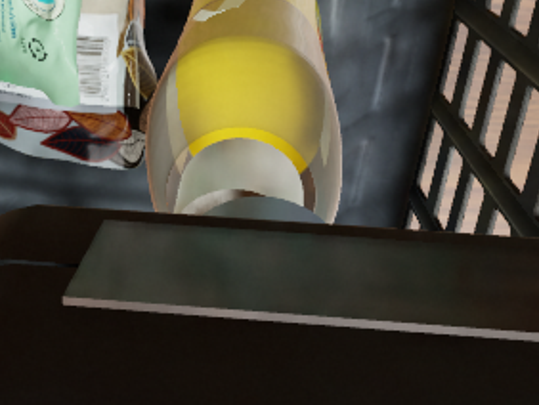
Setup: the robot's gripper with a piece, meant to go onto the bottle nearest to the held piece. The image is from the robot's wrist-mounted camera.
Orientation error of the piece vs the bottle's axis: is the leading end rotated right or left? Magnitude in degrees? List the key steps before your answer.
Leading end at [259, 272]
10 mm back along its center line: [259, 302]
If it were straight, that would be at [258, 302]
The difference has a component of 0.6 px right
At about 5.68 px/mm, that's 0.6 / 5.68 = 0.1 mm
Its rear end leans asin(0.1 / 10) = 1° that way, so its leading end points left
Final answer: 1° left
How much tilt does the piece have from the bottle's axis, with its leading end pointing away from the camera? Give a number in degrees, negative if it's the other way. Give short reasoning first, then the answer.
Leading end at [259, 272]
10 mm back along its center line: [259, 302]
If it were straight, that would be at [258, 302]
The difference has a component of 0.1 px away from the camera
At about 4.8 px/mm, that's 0.1 / 4.8 = 0.0 mm
Its rear end leans asin(0.0 / 10) = 0° that way
Final answer: 0
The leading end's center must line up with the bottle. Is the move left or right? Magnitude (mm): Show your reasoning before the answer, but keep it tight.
Leading end at [259, 272], bottle at [234, 253]
Gap along the axis ≈ 3.2 mm
Pushed straight on, it lands at [260, 264]
Its miss has a component of 26.0 px right
Scale that way ≈ 5.24 px/mm
Offset = 26.0 / 5.24 = 5.0 mm
Final answer: 5.0 mm left
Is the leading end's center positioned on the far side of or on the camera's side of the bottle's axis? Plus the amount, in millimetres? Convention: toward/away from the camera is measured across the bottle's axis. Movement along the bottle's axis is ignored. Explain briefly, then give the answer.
Leading end at [259, 272], bottle at [234, 253]
Gap along the axis ≈ 3.2 mm
Pushed straight on, it lands at [260, 264]
Its miss has a component of 9.2 px away from the camera
Scale that way ≈ 4.55 px/mm
Offset = 9.2 / 4.55 = 2.0 mm
Final answer: 2.0 mm to the far side
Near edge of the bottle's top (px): [238, 190]
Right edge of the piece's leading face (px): [345, 279]
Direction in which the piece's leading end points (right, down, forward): [0.06, -0.40, 0.91]
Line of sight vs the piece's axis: 32°
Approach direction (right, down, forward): [0.07, -0.40, 0.92]
